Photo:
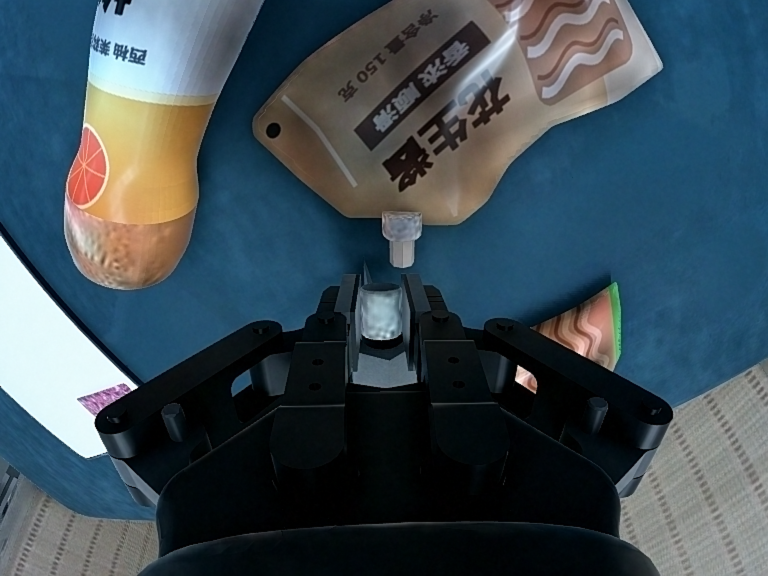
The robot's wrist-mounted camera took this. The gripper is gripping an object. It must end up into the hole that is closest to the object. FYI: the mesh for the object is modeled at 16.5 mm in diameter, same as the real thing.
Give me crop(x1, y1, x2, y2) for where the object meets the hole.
crop(340, 280, 460, 400)
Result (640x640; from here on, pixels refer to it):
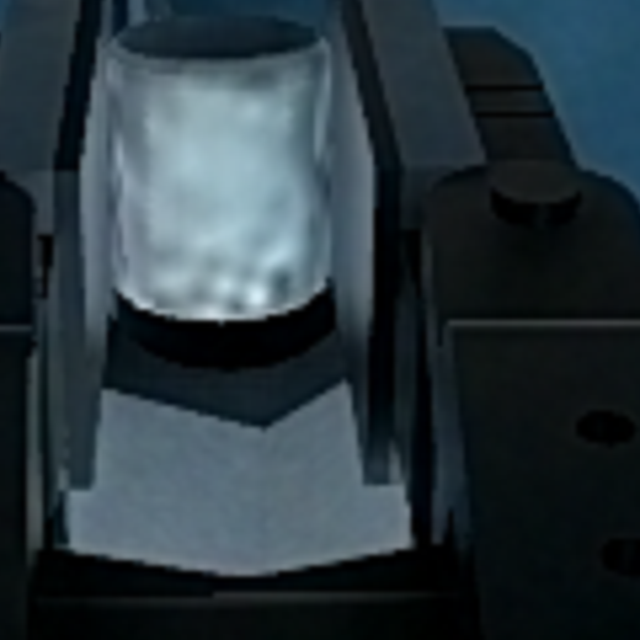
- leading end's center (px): (220,288)
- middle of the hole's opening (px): (228,287)
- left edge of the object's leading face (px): (109,289)
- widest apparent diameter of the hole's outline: 242 px
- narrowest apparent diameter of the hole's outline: 158 px
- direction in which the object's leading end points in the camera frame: [0.01, 0.97, 0.24]
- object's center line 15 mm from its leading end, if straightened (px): (216,125)
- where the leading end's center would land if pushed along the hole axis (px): (221,338)
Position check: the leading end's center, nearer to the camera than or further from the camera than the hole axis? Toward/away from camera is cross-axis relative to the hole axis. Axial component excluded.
nearer
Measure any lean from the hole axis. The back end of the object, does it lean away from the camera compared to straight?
Yes
